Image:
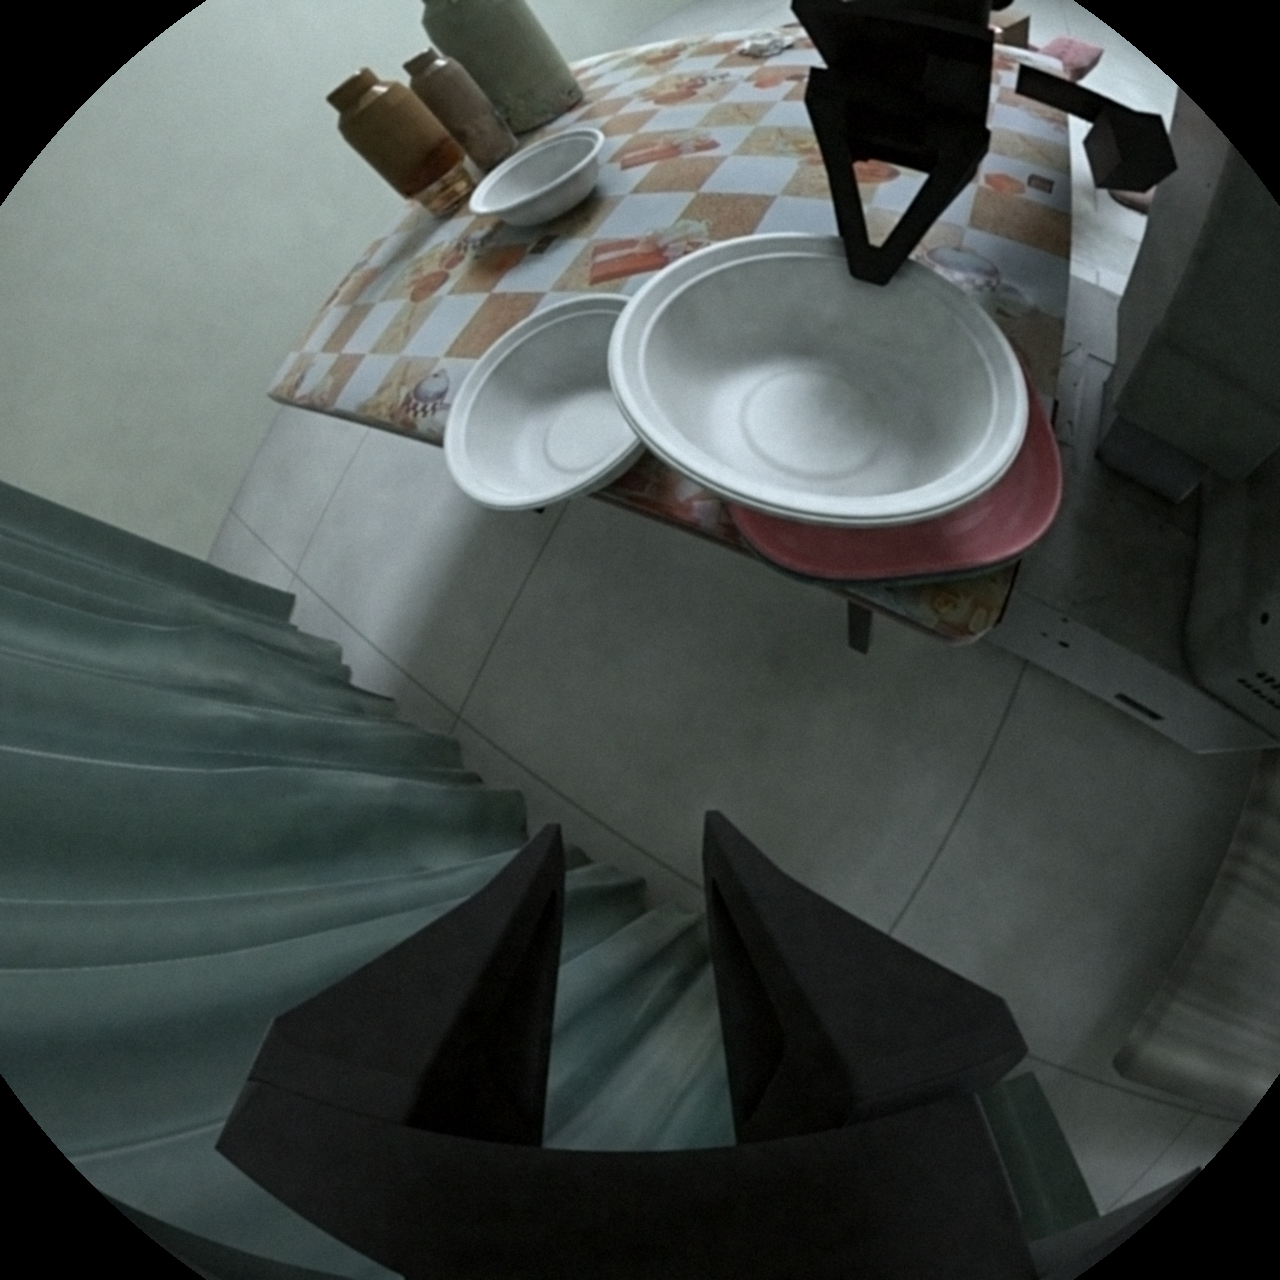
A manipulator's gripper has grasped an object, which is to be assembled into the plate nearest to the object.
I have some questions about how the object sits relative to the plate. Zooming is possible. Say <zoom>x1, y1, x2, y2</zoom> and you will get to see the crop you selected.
<zoom>410, 70, 1130, 790</zoom>
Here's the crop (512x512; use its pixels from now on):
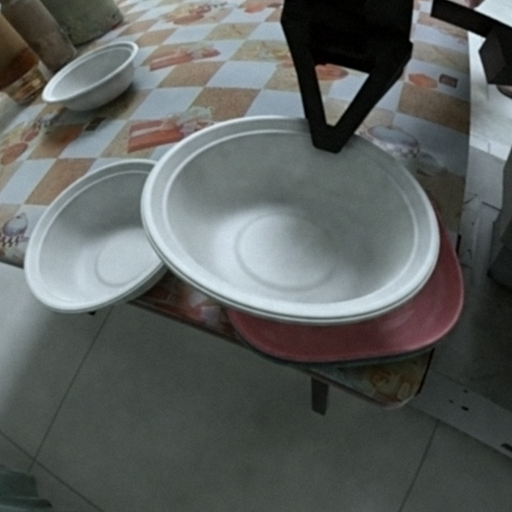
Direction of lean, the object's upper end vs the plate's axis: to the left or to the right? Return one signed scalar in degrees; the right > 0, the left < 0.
11
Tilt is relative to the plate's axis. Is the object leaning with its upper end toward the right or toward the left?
Its upper end is leaning toward the right.
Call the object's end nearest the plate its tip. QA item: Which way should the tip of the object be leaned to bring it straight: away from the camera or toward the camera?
The tip should be leaned 5° away from the camera.
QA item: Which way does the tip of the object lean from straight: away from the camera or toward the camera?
The tip leans 5° toward the camera.
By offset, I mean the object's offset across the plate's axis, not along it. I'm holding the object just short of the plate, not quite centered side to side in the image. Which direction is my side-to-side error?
Leftward.
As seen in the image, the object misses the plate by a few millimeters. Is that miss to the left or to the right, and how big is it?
To the left, 27.5 mm
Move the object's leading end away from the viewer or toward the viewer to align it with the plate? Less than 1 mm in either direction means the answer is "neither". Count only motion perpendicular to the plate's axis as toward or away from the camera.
away
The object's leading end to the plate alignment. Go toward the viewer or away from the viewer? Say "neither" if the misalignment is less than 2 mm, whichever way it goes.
away
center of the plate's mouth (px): (336, 240)
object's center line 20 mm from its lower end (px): (291, 223)
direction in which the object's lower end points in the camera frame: [0.19, 0.29, 0.94]
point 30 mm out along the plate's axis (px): (336, 207)
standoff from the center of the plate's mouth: 15.5 mm
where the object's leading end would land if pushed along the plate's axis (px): (290, 264)
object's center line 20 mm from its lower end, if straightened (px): (283, 225)
